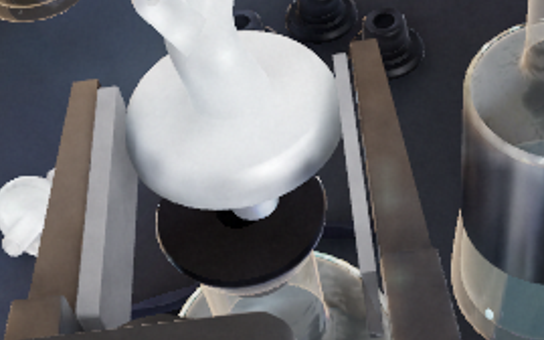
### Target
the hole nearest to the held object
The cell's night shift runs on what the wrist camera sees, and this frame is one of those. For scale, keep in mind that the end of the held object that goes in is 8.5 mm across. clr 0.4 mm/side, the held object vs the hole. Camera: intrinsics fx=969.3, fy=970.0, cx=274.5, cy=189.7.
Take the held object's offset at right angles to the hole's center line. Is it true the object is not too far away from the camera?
Yes

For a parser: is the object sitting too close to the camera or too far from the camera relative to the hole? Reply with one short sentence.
It is too close to the camera.

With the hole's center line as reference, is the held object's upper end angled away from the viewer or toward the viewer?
Away

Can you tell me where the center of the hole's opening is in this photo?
[239, 208]

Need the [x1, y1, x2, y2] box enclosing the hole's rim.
[215, 188, 263, 228]

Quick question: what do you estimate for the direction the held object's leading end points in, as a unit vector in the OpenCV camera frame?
[0.15, 0.65, 0.74]

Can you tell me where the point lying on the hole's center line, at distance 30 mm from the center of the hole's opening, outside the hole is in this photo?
[208, 103]

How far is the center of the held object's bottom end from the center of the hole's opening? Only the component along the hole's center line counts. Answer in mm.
13.1 mm

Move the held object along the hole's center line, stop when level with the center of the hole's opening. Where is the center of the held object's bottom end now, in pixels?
[266, 244]

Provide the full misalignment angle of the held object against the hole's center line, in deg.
4°
